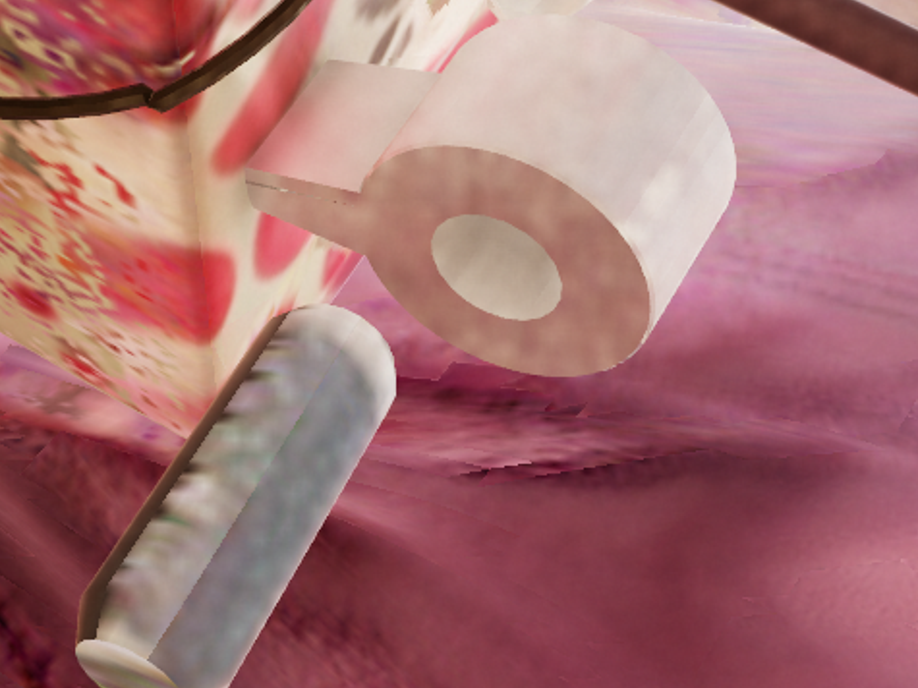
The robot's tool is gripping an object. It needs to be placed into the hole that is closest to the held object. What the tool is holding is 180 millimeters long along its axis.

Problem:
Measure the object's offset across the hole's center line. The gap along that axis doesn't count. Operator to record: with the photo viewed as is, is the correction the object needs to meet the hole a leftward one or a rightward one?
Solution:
Rightward

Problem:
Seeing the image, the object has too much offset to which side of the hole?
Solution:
The left

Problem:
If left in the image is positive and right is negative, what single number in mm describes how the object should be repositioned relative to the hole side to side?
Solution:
-13.0 mm

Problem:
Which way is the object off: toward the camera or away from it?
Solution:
Toward the camera, 10.5 mm.

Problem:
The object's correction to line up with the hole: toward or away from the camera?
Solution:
Away

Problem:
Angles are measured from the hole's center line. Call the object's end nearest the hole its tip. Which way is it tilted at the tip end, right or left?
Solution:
left

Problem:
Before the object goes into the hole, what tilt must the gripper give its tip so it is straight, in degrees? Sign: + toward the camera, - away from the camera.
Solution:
+9°
